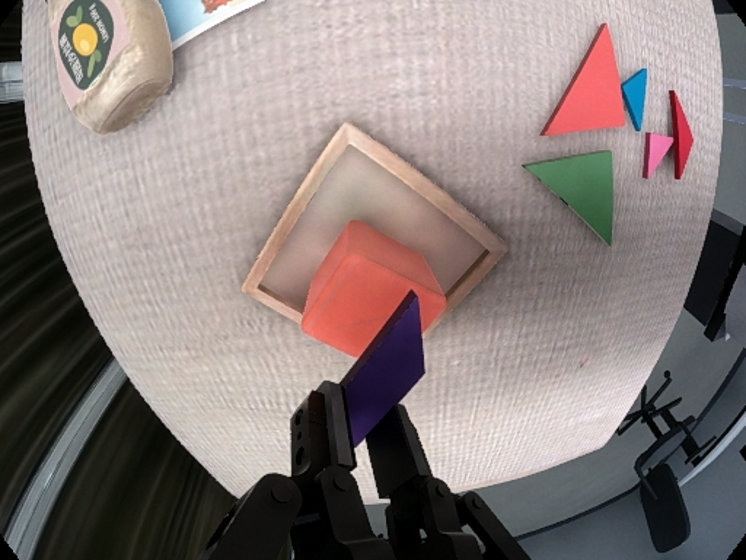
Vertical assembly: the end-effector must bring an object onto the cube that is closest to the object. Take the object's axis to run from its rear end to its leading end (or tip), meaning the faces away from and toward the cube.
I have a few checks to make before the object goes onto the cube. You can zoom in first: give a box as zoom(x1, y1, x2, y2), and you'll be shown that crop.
zoom(170, 200, 460, 490)
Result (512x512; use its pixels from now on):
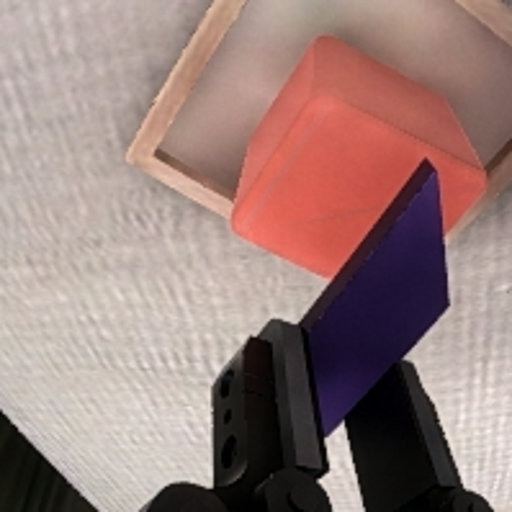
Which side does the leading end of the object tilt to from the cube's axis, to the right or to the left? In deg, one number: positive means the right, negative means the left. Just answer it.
-12
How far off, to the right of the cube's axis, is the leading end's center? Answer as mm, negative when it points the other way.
+0.5
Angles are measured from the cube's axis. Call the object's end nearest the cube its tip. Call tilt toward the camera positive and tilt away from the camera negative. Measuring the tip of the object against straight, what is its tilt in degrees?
-3°
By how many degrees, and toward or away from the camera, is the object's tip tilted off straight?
3 degrees, away from the camera.
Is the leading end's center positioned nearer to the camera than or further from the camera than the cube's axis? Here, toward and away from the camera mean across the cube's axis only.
Further
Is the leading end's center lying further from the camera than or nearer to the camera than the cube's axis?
Further
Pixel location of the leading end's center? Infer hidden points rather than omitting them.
(365, 313)
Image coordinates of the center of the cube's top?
(356, 211)
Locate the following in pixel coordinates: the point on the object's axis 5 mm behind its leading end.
(371, 328)
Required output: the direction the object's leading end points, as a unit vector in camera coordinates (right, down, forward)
[-0.23, -0.41, 0.88]
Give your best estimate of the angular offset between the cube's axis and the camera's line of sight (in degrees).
36°
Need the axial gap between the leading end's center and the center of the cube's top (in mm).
31.6 mm
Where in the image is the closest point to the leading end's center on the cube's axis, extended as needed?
(362, 296)
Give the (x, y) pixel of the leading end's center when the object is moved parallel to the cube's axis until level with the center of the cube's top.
(359, 228)
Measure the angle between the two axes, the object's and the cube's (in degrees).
12°
